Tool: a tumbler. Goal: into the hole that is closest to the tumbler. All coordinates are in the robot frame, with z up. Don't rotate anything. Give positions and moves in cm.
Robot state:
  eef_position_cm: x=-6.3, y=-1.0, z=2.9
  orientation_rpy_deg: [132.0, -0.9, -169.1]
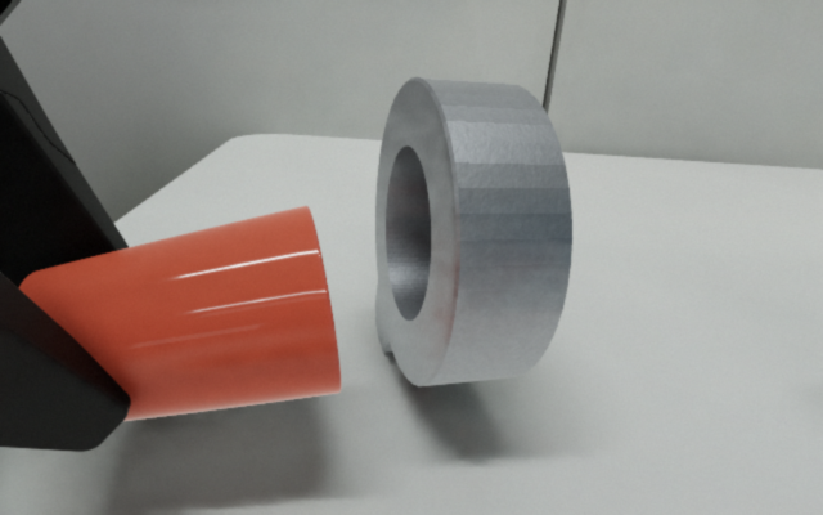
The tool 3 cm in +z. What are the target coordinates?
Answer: x=-6.3, y=-1.0, z=5.9
